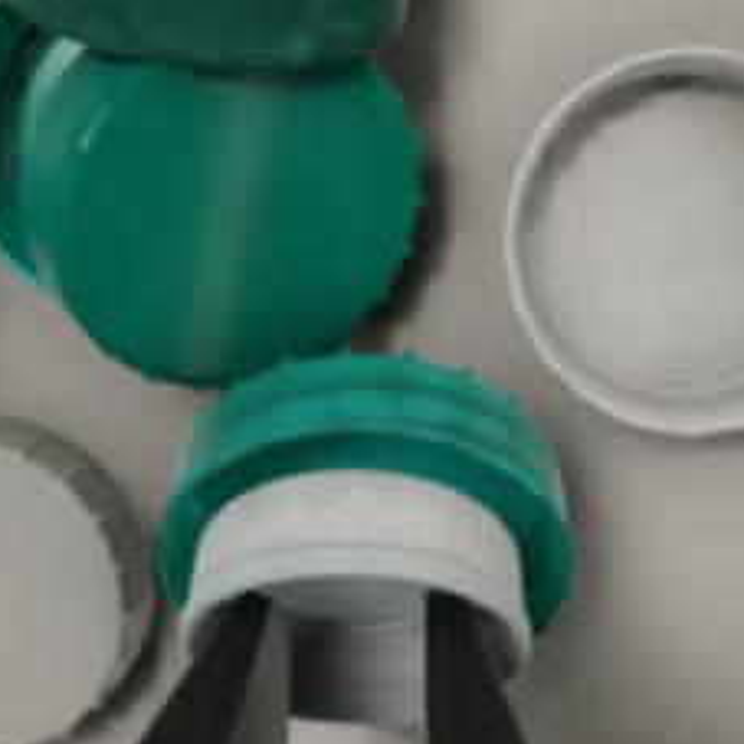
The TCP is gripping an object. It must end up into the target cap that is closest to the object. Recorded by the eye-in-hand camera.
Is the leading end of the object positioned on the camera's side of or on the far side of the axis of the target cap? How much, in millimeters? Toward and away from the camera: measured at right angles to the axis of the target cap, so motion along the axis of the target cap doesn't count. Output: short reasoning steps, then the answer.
Leading end at [358, 547], target cap at [363, 575]
Gap along the axis ≈ 10.7 mm
Pushed straight in, it lands at [363, 452]
Its miss has a component of 123.0 px towards the camera
Scale that way ≈ 7.0 px/mm
Offset = 123.0 / 7.0 = 17.6 mm
So: 17.6 mm to the camera's side
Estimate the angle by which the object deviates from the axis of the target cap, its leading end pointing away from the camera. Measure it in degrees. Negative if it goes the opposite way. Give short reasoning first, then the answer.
If it were straight, the object would be seen about 51° from end-on
It's seen about 60° from end-on
Its rear end leans 60 - 51 = 9° away from the camera, so its leading end points towards the camera
So: -9
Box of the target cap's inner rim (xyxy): [166, 437, 562, 686]
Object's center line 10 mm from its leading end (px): [354, 656]
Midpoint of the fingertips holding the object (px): [361, 614]
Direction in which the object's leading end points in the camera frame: [0.05, -0.86, 0.51]
